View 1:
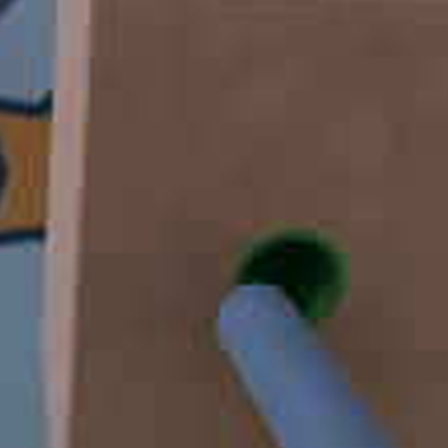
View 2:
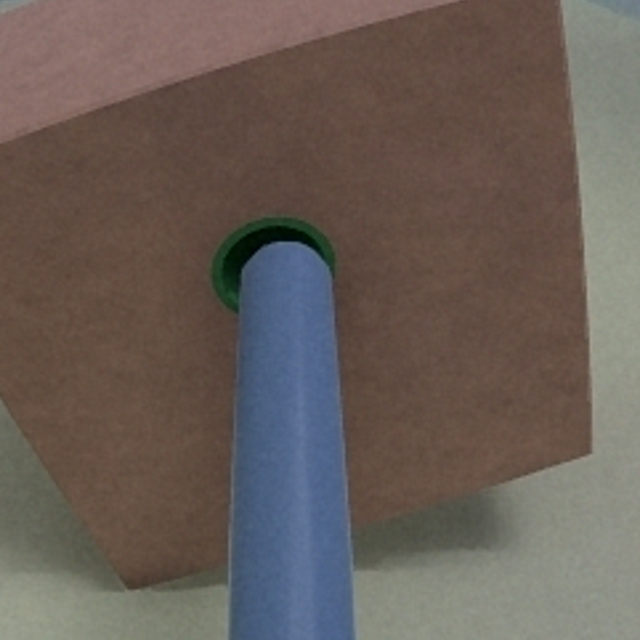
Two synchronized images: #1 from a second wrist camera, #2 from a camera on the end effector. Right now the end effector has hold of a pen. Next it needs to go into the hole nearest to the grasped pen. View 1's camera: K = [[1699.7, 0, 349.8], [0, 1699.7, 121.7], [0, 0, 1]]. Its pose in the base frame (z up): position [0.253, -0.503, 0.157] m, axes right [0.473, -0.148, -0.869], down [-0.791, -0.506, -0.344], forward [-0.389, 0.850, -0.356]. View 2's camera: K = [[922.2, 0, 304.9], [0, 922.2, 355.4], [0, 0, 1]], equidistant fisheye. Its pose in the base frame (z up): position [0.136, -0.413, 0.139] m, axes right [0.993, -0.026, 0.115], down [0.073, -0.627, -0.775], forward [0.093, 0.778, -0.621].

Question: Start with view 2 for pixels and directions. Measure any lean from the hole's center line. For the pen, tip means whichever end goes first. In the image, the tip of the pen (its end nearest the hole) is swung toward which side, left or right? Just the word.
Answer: right

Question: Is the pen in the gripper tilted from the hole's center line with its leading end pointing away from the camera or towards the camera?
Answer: towards

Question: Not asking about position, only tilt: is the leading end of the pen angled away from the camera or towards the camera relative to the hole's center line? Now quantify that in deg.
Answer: towards, 18°

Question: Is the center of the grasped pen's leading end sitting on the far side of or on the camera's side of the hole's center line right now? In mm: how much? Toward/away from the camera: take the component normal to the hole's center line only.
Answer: camera's side, 8.0 mm
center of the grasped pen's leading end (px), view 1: (245,305)
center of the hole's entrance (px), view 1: (289,282)
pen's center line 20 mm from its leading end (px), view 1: (313,411)
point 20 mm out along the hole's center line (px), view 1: (318,357)
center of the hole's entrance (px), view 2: (273,270)
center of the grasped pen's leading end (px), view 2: (285,262)
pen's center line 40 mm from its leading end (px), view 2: (291,613)
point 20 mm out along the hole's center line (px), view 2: (299,373)
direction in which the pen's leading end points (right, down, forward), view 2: [-0.02, -0.86, 0.52]
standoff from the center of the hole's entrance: 10.3 mm
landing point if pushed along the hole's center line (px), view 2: (273,215)
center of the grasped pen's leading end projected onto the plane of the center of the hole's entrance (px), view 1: (233,268)
